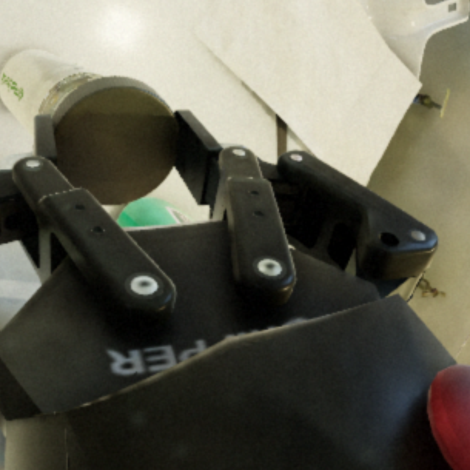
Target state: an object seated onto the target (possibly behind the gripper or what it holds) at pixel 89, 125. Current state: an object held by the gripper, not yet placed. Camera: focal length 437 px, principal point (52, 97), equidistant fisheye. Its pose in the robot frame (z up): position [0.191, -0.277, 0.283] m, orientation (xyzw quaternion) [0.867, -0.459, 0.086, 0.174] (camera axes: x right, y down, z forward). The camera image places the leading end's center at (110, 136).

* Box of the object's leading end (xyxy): [47, 75, 171, 190]
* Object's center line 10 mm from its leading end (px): (116, 147)
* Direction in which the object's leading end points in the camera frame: [-0.08, -0.33, 0.94]
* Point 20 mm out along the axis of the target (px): (108, 138)
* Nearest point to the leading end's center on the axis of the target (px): (114, 142)
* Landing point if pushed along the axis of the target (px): (86, 119)
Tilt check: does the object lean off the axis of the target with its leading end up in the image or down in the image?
Up
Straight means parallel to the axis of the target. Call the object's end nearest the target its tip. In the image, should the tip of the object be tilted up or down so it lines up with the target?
down
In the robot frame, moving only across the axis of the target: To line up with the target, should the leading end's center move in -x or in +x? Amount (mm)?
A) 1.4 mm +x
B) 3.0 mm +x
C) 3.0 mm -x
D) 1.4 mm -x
D
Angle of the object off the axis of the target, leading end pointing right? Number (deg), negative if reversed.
13
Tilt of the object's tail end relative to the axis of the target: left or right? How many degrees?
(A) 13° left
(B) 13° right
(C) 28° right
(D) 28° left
A
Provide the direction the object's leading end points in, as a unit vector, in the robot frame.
[0.22, -0.13, -0.97]
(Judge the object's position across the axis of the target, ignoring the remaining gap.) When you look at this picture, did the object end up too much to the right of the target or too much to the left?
left
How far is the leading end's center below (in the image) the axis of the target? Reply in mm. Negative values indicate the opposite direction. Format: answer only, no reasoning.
-2.9
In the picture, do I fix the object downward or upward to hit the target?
Fix it downward in the picture.
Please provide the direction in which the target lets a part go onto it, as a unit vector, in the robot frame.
[0.00, 0.00, -1.00]
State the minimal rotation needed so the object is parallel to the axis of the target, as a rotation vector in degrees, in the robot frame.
[7, 13, 0]
